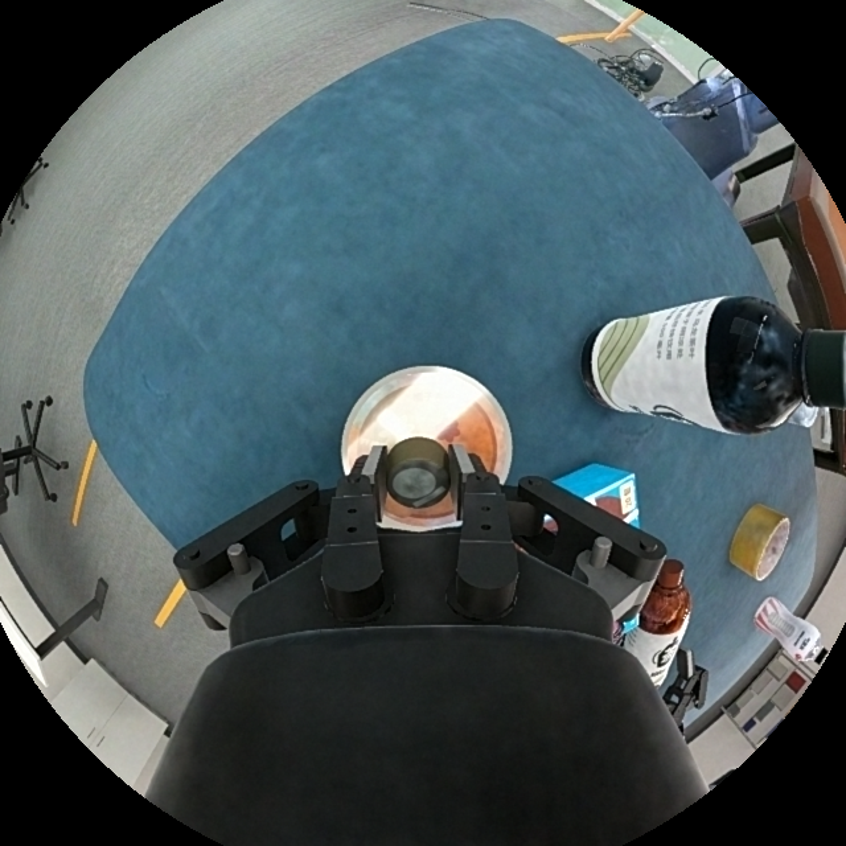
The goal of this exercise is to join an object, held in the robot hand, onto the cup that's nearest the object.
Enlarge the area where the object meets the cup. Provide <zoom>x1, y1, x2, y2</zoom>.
<zoom>250, 240, 630, 620</zoom>
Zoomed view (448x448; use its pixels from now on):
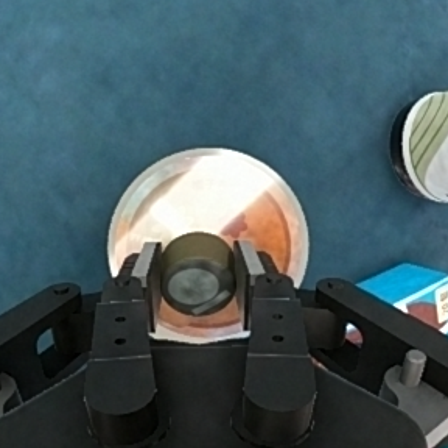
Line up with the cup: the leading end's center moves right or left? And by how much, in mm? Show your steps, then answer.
Leading end at (197, 262), cup at (207, 256)
Gap along the axis ≈ 11.6 mm
Pushed straight on, it lands at (197, 255)
Its miss has a component of 10.3 px left
Scale that way ≈ 2.24 px/mm
Offset = 10.3 / 2.24 = 4.6 mm
=> right, 4.6 mm
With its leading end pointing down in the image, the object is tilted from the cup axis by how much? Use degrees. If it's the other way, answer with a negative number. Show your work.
Leading end at (197, 262)
10 mm back along its center line: (198, 277)
If it were straight, that would be at (198, 269)
The difference has a component of 8.3 px down in the image
At about 2.43 px/mm, that's 8.3 / 2.43 = 3.4 mm
Its rear end leans asin(3.4 / 10) = 20° that way, so its leading end points up in the image
=> -20
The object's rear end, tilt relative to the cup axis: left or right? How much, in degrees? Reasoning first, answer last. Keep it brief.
Leading end at (197, 262)
10 mm back along its center line: (198, 277)
If it were straight, that would be at (198, 269)
The difference has a component of 0.1 px left
At about 2.55 px/mm, that's 0.1 / 2.55 = 0.0 mm
Its rear end leans asin(0.0 / 10) = 0° that way
=> 0°
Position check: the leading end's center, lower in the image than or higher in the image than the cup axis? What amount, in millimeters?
higher, 0.1 mm
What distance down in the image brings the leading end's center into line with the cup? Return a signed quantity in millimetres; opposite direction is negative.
0.1
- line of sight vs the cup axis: 15°
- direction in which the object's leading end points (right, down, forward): [-0.03, -0.48, 0.88]
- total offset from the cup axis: 4.6 mm
